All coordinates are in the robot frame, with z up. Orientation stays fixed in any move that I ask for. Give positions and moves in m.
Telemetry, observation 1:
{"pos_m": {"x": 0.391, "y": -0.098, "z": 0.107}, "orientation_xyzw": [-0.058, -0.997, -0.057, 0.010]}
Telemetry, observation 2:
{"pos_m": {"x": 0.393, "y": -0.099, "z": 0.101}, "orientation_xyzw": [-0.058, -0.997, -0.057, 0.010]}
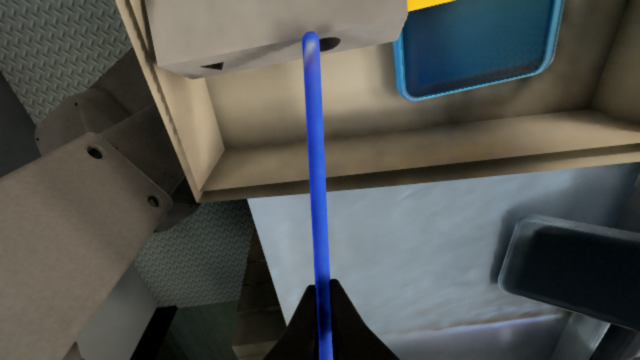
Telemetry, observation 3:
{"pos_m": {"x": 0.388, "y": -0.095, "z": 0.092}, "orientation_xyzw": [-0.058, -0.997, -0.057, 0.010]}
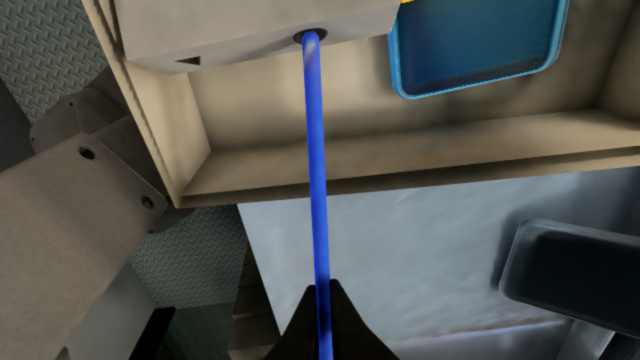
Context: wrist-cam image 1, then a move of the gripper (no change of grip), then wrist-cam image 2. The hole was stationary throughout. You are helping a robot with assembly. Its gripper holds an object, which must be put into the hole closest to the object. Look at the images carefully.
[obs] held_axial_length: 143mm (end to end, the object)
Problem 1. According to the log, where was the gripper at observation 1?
{"x": 0.391, "y": -0.098, "z": 0.107}
